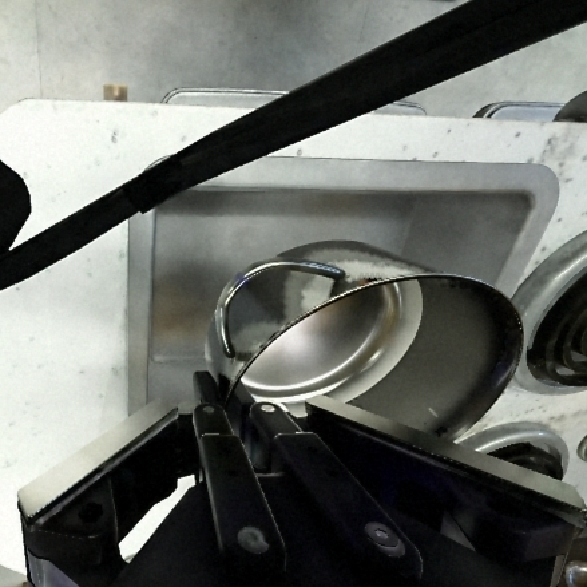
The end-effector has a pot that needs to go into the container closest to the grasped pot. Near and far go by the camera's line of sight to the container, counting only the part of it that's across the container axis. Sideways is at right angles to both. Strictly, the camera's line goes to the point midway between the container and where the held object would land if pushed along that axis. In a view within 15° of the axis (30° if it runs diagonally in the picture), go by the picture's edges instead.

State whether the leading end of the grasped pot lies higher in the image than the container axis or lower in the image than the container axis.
lower

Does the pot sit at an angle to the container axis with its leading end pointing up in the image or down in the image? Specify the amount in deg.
up, 6°

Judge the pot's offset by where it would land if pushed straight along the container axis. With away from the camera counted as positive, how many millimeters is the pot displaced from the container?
-19 mm

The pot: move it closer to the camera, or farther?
Farther

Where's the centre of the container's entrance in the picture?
(323, 319)

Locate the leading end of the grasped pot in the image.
(299, 329)

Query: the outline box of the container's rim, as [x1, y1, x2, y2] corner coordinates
[145, 184, 541, 424]

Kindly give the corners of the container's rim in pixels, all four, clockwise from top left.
(153, 184), (541, 191), (436, 410), (145, 424)

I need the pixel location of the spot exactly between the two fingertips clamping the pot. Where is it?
(214, 387)

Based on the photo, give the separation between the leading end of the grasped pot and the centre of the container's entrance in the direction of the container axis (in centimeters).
1.2 cm

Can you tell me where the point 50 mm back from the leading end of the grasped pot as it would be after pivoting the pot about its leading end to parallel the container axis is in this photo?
(355, 378)

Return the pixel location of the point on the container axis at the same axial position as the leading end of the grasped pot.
(335, 328)

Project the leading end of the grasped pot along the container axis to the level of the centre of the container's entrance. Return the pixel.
(289, 320)
